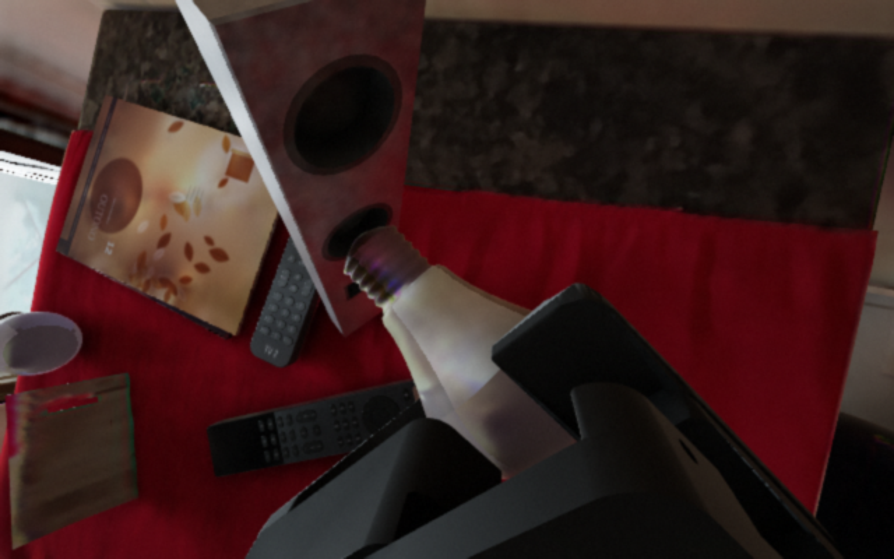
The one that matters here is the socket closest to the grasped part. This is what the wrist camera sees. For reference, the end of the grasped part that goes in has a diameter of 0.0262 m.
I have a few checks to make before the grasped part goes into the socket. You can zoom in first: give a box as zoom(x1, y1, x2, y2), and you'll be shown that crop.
zoom(280, 120, 630, 470)
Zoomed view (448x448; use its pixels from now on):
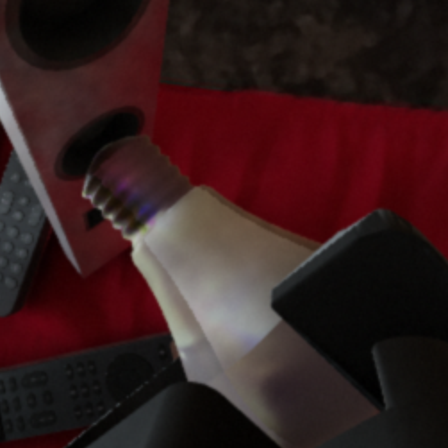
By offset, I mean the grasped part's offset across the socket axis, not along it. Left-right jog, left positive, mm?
-1 mm
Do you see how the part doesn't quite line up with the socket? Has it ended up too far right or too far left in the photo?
It's ended up too far left.
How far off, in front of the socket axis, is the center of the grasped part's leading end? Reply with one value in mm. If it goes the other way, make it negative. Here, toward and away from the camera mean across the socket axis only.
5
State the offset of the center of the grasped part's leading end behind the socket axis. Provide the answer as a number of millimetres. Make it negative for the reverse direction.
-5
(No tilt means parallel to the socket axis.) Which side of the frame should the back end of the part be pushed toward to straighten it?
Left
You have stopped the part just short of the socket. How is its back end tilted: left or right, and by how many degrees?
Right, 5°
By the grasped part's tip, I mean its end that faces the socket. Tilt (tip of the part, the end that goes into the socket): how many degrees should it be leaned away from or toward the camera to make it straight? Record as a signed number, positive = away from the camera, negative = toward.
7°
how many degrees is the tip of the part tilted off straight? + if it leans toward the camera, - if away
+7°
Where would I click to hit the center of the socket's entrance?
(101, 145)
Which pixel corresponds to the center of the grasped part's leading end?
(103, 152)
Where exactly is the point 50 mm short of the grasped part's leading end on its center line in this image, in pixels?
(219, 273)
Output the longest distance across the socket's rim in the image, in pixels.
91 px
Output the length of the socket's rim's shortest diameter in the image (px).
40 px
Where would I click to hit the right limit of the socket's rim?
(138, 118)
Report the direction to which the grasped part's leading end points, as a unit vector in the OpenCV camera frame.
[-0.70, -0.72, 0.03]
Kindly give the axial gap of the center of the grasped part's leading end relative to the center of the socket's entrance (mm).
4 mm
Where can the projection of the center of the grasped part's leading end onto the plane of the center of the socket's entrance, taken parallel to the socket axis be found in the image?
(95, 141)
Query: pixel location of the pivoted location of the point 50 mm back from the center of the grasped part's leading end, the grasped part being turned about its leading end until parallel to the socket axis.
(208, 284)
